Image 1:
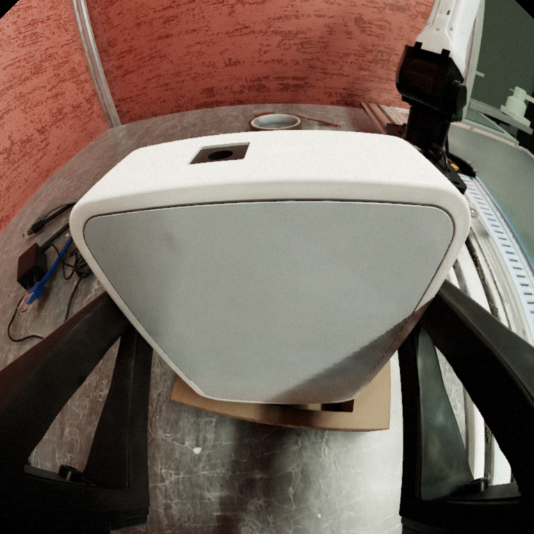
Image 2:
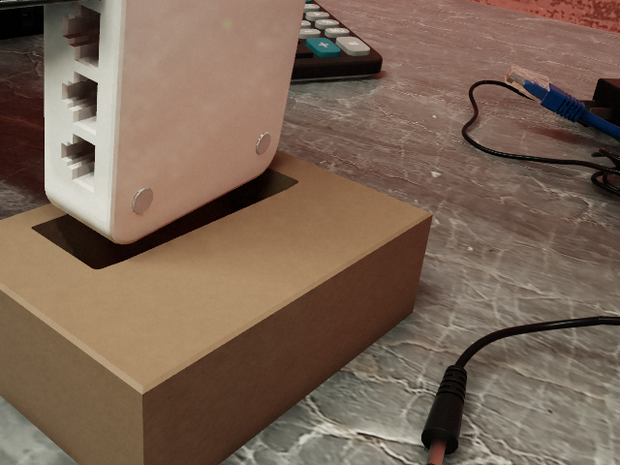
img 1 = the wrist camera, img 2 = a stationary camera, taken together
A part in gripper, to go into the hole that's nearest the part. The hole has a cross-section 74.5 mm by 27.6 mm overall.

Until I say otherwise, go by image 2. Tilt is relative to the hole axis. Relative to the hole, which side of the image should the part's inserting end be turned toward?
Right
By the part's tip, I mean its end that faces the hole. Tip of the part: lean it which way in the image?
Right
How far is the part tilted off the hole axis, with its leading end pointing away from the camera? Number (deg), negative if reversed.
4
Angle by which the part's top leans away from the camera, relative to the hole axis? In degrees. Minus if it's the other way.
-4
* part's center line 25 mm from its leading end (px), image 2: (181, 108)
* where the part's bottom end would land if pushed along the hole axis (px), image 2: (172, 199)
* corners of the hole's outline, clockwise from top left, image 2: (28, 227), (236, 153), (302, 182), (98, 272)
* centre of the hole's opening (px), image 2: (179, 202)
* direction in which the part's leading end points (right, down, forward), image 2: [-0.19, 0.83, 0.53]
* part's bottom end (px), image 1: (277, 382)
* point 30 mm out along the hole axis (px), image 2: (180, 98)
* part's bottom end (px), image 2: (172, 191)
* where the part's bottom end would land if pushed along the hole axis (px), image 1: (277, 383)
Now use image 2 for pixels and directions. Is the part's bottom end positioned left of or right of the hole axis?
left
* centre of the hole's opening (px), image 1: (278, 377)
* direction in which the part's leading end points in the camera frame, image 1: [0.07, 0.70, 0.71]
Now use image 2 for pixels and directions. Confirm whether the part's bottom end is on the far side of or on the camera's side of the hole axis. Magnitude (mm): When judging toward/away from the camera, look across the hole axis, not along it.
1.9 mm to the far side
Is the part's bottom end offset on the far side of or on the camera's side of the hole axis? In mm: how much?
1.9 mm to the far side
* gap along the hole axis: 2.6 mm
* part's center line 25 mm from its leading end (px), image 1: (275, 361)
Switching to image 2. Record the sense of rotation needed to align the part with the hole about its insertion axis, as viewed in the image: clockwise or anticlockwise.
clockwise
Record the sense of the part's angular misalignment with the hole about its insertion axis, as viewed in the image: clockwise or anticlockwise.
anticlockwise
